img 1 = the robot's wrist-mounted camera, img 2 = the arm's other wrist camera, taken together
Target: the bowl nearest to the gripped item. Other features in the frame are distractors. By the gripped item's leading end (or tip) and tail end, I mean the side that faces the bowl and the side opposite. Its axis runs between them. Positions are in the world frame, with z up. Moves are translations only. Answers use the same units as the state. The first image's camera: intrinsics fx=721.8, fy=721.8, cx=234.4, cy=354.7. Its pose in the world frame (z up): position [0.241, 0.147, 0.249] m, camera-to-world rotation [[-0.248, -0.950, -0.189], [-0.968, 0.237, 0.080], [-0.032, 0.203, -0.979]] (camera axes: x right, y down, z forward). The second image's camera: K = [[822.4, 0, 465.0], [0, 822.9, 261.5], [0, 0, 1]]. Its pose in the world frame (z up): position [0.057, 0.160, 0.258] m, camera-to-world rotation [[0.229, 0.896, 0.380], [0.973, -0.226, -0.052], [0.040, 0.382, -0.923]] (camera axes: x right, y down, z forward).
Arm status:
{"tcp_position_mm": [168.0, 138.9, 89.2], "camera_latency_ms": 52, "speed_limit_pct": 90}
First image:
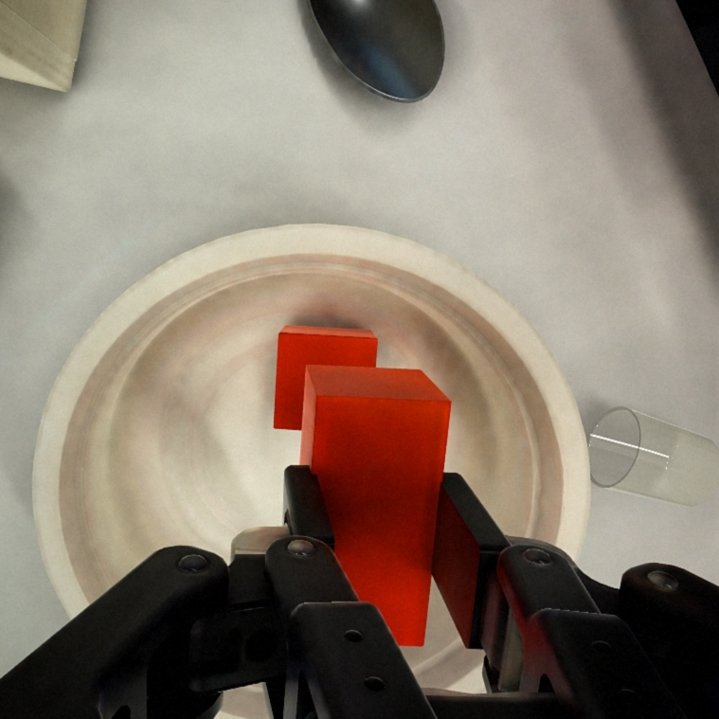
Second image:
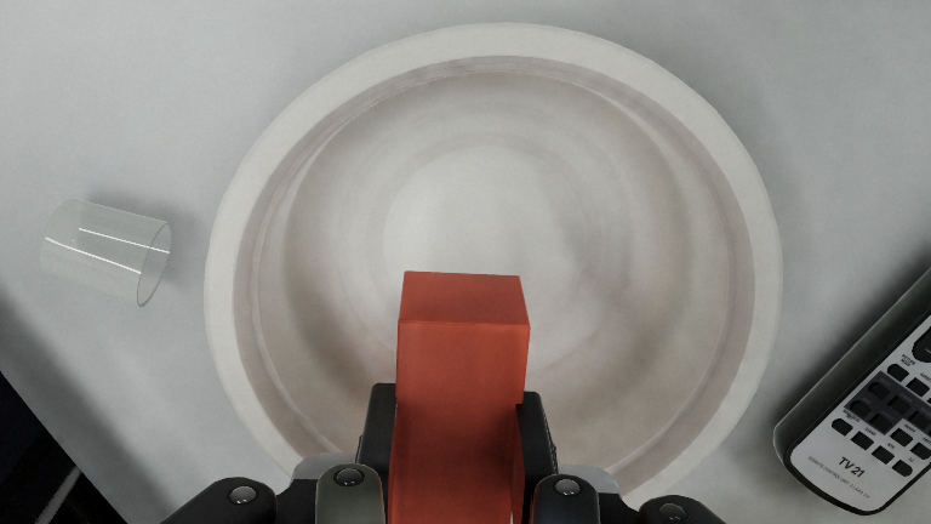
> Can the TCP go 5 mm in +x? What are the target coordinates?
[173.0, 138.9, 89.2]

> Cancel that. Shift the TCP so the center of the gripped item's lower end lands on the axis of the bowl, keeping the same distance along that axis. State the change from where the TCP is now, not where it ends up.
[-9.0, 14.0, 0.0]

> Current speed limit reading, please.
90%
